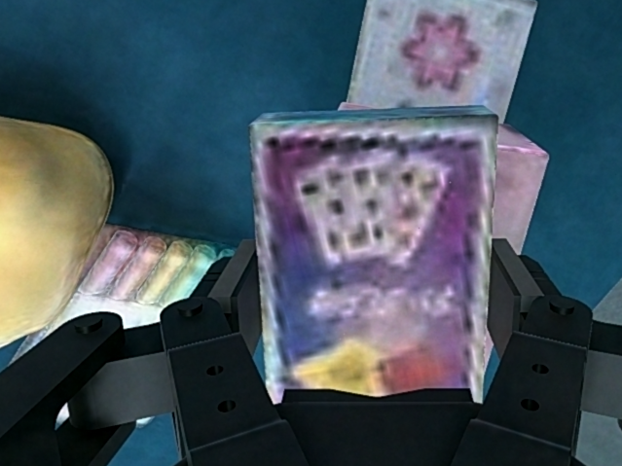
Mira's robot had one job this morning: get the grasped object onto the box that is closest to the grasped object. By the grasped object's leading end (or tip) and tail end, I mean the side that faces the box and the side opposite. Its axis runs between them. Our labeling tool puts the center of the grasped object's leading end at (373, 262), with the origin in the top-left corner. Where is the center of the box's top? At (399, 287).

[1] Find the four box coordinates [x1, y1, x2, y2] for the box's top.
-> [268, 109, 552, 438]
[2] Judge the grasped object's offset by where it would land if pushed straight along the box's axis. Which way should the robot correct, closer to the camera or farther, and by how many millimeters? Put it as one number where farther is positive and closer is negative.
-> +10.0 mm
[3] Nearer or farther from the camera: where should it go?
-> farther
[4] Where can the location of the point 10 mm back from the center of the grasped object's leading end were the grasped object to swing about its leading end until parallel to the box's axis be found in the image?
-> (372, 278)
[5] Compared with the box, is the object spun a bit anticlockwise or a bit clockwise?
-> anticlockwise
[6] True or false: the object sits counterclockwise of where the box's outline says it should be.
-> True.
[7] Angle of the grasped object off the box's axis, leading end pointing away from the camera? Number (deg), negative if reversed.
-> 1
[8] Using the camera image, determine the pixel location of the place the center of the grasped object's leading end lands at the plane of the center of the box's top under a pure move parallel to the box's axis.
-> (373, 258)
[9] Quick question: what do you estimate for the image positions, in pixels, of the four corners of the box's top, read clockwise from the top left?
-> (319, 109), (552, 155), (467, 438), (268, 402)
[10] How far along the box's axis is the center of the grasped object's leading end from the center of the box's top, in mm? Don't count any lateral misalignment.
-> 2.9 mm
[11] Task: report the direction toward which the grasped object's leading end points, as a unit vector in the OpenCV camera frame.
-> [0.00, -0.25, 0.97]
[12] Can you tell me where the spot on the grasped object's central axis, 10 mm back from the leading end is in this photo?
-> (373, 277)
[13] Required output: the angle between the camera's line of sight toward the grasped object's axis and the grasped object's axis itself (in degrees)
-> 25
